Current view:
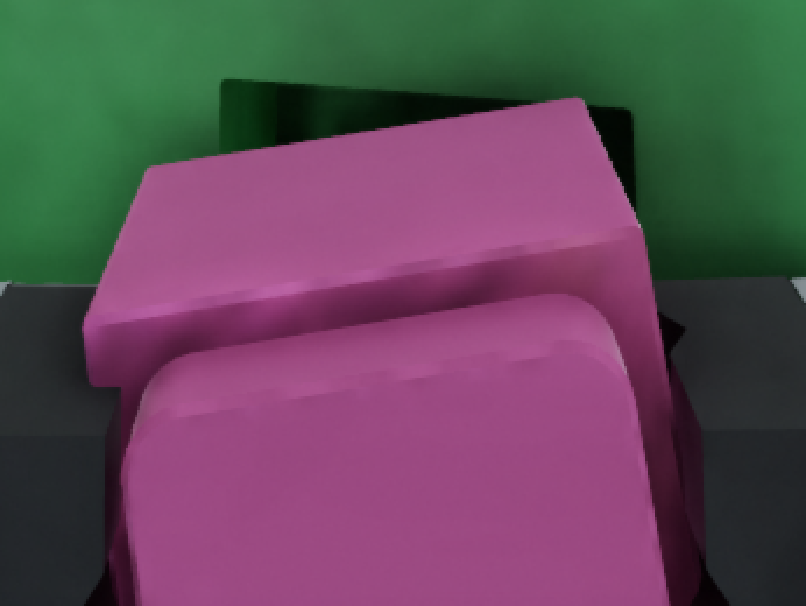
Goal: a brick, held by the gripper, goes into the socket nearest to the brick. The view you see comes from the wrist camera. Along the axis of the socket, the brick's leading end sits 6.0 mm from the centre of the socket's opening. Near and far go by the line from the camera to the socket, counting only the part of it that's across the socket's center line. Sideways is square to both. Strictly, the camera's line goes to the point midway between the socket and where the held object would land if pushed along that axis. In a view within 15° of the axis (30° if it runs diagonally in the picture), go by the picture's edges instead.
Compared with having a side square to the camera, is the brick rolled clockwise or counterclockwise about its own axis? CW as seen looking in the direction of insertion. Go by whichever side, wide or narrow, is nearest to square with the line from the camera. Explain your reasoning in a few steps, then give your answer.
Across its leading end, its midline runs from (174, 404) to (621, 329)
Square to the camera, that would run from (172, 376) to (624, 357)
So it's rolled about 7° counterclockwise
Final answer: counterclockwise

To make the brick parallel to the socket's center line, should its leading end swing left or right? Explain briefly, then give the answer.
Leading end at (398, 367)
10 mm back along its center line: (402, 468)
If it were straight, that would be at (363, 457)
The difference has a component of 41.1 px right
At about 17.32 px/mm, that's 41.1 / 17.32 = 2.4 mm
Its tail end leans asin(2.4 / 10) = 14° that way, so its leading end points left
Final answer: right

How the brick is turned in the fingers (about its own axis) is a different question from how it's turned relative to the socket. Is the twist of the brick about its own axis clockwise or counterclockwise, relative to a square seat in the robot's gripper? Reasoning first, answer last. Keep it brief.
Across its leading end, its midline runs from (174, 404) to (621, 329)
Square in the fingers, that would run from (172, 368) to (625, 365)
So it's rolled about 8° counterclockwise
Final answer: counterclockwise

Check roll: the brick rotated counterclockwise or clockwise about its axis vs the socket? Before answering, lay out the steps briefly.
Across its leading end, its midline runs from (174, 404) to (621, 329)
Matched to the socket, that would run from (172, 370) to (625, 363)
So it's rolled about 8° counterclockwise
Final answer: counterclockwise
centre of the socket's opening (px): (420, 324)
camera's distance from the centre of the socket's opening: 10.8 cm
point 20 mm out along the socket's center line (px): (352, 504)
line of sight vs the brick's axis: 30°
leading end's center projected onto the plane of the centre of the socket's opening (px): (416, 322)
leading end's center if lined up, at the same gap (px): (403, 369)
